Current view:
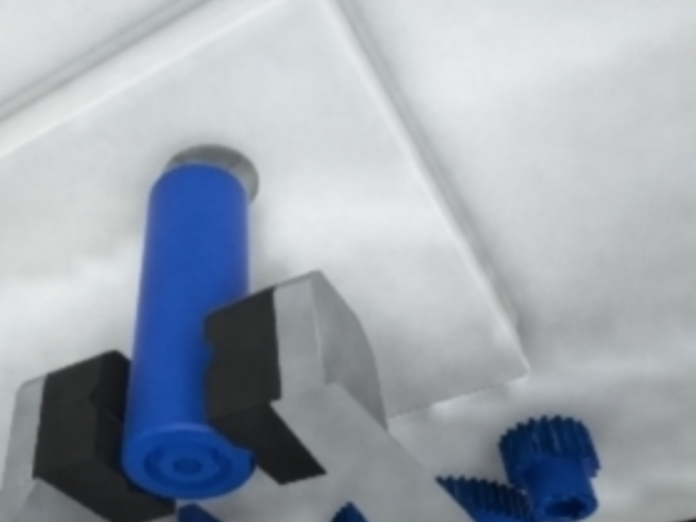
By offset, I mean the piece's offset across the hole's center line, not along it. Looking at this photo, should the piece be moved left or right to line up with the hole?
It should be moved right.

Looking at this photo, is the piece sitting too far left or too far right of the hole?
It's sitting too far left.

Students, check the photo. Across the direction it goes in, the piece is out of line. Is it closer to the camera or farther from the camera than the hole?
Closer

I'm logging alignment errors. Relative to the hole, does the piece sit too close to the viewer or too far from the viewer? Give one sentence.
It sits too close to the viewer.

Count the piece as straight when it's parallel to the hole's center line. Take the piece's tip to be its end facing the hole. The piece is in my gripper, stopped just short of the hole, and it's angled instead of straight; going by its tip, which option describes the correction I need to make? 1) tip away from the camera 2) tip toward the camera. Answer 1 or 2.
2
